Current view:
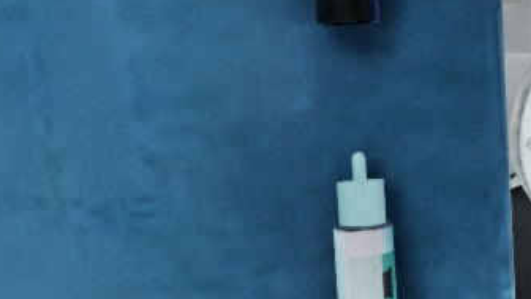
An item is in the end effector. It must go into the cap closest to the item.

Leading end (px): (358, 151)
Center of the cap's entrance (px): (347, 23)
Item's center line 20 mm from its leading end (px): (363, 225)
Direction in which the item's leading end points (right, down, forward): [-0.06, -1.00, -0.01]
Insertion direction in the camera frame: [-0.07, -0.97, -0.22]
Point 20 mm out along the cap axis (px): (353, 101)
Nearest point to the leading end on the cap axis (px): (357, 151)
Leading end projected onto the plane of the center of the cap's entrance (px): (348, 23)

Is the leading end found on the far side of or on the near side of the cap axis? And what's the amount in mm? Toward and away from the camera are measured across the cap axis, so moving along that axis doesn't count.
Unclear from this view: probably between 4.0 mm to the near side and 25.0 mm to the far side. I'd look again from closer, or from another side.

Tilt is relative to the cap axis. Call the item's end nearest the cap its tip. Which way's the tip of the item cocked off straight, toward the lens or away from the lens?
Away

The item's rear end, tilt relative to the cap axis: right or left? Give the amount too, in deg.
Left, 0.5°
